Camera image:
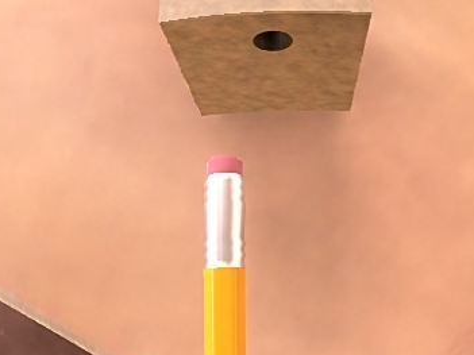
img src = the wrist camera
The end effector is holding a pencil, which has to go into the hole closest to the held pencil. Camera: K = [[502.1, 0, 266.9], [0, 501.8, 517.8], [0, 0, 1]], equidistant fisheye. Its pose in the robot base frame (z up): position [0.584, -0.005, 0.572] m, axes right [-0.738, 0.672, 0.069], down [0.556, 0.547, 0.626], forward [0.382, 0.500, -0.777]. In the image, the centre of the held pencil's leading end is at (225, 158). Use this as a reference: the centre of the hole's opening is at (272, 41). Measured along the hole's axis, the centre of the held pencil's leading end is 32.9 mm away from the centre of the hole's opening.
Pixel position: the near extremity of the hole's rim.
(273, 30)
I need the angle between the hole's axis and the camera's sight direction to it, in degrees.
54
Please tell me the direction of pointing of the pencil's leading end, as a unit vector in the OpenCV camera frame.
[0.00, -0.91, -0.41]
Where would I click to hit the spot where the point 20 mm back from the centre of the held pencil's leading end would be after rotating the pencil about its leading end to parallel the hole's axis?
(226, 256)
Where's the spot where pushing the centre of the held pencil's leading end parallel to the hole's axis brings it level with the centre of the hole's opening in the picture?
(225, 27)
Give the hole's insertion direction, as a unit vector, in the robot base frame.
[-0.63, -0.69, -0.35]
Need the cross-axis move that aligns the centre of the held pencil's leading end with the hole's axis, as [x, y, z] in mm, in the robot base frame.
[-6.0, 8.1, -5.2]
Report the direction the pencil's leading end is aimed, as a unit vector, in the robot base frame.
[-0.67, -0.70, -0.25]
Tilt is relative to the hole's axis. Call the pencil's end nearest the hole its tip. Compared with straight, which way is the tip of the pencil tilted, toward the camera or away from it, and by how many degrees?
Toward the camera, 6°
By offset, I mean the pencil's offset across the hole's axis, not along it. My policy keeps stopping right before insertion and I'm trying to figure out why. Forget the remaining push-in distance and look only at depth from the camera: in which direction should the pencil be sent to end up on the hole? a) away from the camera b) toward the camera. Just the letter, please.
a
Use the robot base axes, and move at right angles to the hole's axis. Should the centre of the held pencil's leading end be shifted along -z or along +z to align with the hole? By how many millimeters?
5.2 mm -z
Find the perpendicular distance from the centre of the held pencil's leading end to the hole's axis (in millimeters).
11.4
